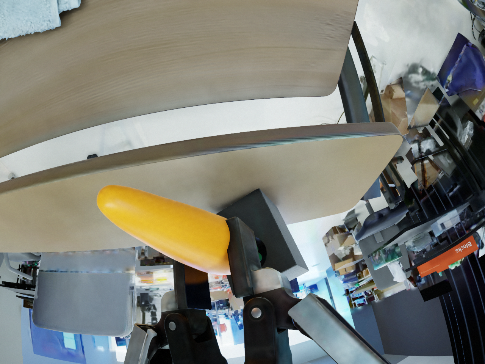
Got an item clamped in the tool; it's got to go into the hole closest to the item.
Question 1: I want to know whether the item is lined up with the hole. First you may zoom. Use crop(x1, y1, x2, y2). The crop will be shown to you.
crop(120, 160, 320, 360)
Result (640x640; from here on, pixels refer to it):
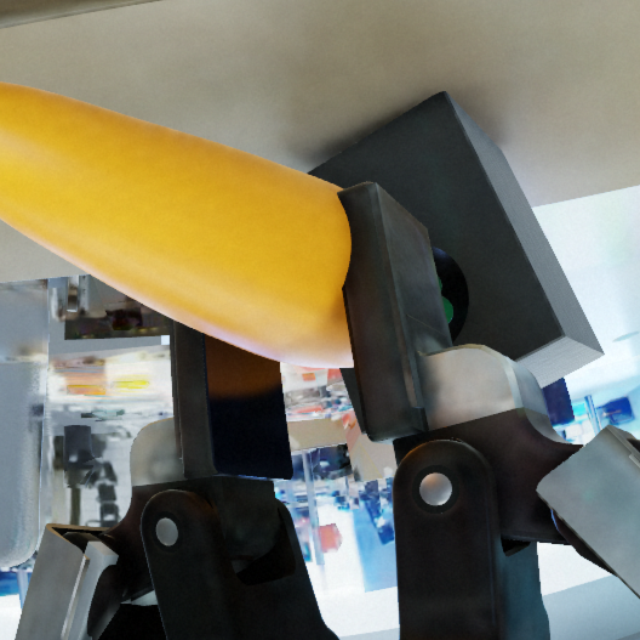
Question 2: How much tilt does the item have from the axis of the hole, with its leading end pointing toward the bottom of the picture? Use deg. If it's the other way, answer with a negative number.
0
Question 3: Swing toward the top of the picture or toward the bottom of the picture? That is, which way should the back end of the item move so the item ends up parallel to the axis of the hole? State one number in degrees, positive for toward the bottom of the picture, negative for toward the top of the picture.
0
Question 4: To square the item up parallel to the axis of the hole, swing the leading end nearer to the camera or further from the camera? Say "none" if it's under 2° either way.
nearer
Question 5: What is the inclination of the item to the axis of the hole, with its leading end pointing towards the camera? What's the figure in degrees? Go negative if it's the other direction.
-8
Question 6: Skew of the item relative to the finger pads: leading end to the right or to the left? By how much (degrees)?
1° left
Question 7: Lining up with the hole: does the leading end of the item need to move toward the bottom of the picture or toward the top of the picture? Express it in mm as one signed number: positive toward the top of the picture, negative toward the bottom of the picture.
1.4
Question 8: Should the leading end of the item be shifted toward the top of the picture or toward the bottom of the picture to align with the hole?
up
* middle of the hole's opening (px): [410, 303]
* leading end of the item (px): [412, 311]
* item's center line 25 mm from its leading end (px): [373, 297]
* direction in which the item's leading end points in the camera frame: [0.34, 0.41, 0.85]
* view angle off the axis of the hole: 28°
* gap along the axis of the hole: 3.2 mm
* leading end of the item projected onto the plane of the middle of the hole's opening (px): [418, 313]
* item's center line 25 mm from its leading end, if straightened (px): [359, 290]
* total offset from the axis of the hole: 3.4 mm
